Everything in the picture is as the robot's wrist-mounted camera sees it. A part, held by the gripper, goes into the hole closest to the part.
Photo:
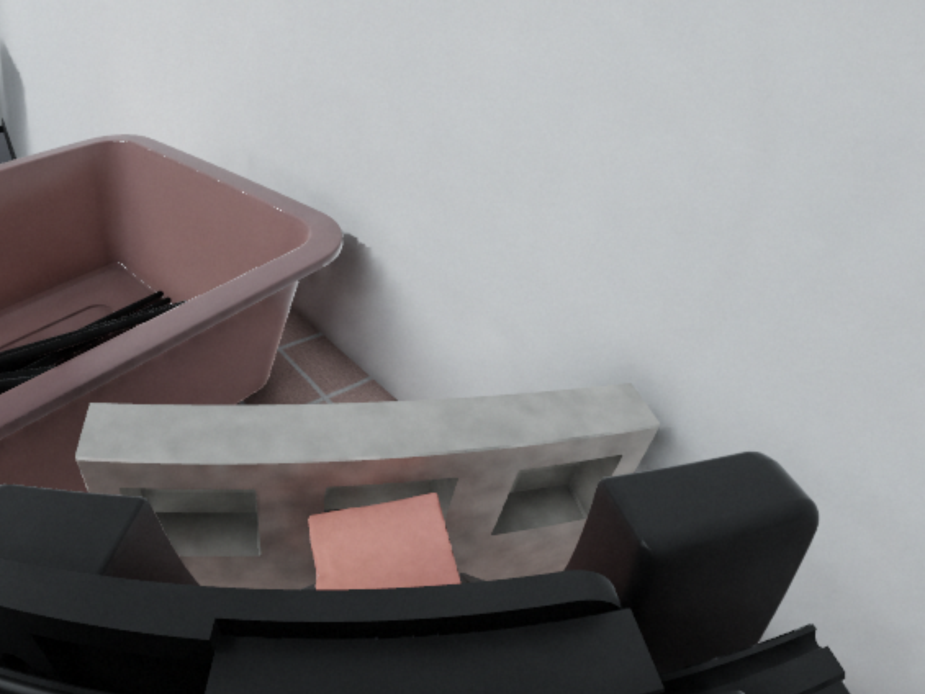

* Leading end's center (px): [378, 529]
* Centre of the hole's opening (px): [386, 518]
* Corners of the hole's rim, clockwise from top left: [325, 486], [458, 476], [437, 542], [321, 553]
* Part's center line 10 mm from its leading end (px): [384, 561]
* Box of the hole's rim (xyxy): [321, 476, 458, 553]
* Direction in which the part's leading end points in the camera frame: [-0.17, -0.58, 0.80]
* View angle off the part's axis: 62°
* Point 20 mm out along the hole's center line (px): [400, 578]
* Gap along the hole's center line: 3.3 mm
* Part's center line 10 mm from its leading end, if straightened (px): [384, 559]
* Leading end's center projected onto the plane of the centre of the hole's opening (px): [376, 520]
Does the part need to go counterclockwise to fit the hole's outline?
No
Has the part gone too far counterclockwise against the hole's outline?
Yes
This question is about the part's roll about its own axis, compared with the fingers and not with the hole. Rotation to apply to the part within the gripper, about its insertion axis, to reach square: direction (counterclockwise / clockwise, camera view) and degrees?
clockwise, 3°
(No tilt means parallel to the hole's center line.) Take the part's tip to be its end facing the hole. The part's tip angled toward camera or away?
toward
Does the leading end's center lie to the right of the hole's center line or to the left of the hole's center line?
Left
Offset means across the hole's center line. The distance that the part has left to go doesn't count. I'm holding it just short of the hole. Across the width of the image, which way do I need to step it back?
To the right.
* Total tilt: 5°
